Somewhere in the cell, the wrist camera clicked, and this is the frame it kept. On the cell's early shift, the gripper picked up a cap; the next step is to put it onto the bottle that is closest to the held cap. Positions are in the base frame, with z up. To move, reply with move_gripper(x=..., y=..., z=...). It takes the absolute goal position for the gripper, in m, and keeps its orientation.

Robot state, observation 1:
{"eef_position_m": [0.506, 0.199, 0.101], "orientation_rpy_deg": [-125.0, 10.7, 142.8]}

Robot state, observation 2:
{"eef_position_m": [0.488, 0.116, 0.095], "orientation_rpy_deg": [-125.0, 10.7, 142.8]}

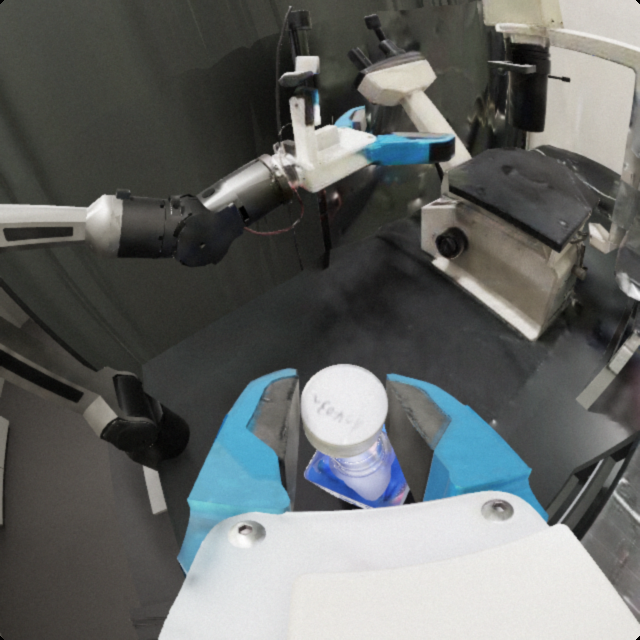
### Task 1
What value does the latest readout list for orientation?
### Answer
[-125.0, 10.7, 142.8]
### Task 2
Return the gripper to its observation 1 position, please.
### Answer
move_gripper(x=0.506, y=0.199, z=0.101)
